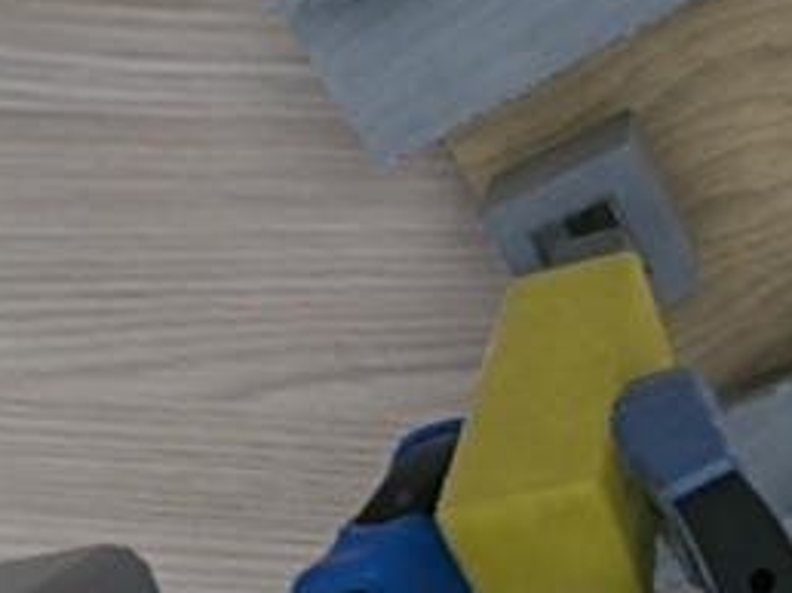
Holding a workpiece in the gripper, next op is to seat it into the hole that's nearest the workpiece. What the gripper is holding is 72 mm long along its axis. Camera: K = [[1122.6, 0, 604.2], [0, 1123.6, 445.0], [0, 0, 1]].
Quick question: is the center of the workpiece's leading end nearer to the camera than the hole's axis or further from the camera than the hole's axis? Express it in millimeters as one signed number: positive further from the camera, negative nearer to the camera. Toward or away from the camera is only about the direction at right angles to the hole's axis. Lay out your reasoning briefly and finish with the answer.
Leading end at (603, 260), hole at (589, 252)
Gap along the axis ≈ 6.5 mm
Pushed straight in, it lands at (605, 243)
Its miss has a component of 11.0 px nearer to the camera
Scale that way ≈ 5.55 px/mm
Offset = 11.0 / 5.55 = 2.0 mm
Final answer: -2.0
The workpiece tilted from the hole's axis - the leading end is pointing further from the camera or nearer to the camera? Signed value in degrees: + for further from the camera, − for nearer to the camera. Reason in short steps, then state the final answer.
If it were straight, the workpiece would be seen about 25° from end-on
It's seen about 28° from end-on
Its tail end leans 28 - 25 = 3° further from the camera, so its leading end points nearer to the camera
Final answer: -3
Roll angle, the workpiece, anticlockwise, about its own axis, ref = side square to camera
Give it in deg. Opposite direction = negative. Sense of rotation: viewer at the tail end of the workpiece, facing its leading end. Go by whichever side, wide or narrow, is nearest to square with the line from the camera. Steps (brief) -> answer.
Across its leading end, its midline runs from (571, 268) to (635, 252)
Square to the camera, that would run from (570, 253) to (635, 266)
So it's rolled about 28° anticlockwise
Final answer: +28
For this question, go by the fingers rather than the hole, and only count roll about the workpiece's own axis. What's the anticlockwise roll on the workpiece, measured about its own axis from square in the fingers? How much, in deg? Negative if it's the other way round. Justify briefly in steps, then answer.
Across its leading end, its midline runs from (571, 268) to (635, 252)
Square in the fingers, that would run from (571, 268) to (634, 251)
So it's rolled about 1° clockwise
Final answer: -1
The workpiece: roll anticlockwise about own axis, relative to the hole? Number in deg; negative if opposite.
-10
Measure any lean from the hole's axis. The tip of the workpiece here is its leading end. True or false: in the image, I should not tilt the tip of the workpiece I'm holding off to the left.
False
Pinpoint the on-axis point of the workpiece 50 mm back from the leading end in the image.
(567, 447)
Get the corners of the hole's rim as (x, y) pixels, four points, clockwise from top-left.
(528, 233), (609, 194), (650, 271), (571, 306)
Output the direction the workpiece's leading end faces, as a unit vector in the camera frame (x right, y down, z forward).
[0.09, -0.60, 0.79]
